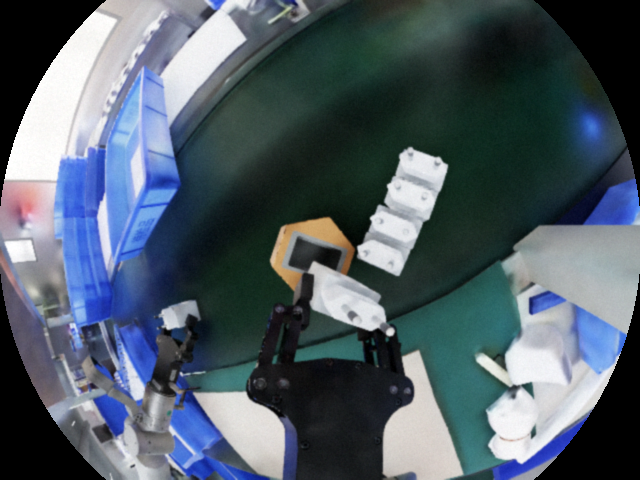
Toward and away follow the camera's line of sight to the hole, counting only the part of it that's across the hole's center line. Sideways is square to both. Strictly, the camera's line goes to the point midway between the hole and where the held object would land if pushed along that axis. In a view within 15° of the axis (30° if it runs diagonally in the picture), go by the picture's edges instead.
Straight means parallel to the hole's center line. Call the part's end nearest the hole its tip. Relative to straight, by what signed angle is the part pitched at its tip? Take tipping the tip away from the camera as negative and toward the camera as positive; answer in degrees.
-2°

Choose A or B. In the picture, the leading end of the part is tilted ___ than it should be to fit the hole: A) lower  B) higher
B

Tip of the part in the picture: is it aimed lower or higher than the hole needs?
higher

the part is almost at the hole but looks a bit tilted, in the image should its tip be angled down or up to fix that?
its tip should be angled down.

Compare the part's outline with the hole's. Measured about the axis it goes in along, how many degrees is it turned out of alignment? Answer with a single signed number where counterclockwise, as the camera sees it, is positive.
-7 degrees

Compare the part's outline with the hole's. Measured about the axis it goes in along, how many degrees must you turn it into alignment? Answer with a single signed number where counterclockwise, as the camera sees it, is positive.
+7 degrees

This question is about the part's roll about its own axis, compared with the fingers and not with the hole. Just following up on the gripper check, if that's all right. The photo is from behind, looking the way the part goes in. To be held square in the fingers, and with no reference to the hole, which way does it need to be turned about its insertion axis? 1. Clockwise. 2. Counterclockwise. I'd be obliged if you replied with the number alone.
2

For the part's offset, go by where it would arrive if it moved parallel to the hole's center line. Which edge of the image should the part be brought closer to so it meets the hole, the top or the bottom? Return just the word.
top

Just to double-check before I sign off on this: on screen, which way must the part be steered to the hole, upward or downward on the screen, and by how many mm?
Upward, 12.8 mm

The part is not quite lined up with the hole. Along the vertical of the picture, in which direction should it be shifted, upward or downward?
Upward

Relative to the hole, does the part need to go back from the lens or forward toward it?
Forward toward the lens, 17.1 mm.

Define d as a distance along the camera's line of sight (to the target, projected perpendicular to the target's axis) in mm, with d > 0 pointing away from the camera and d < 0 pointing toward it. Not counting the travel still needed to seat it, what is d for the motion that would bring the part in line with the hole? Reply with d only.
-17.1

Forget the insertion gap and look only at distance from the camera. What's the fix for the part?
Move it toward the camera.
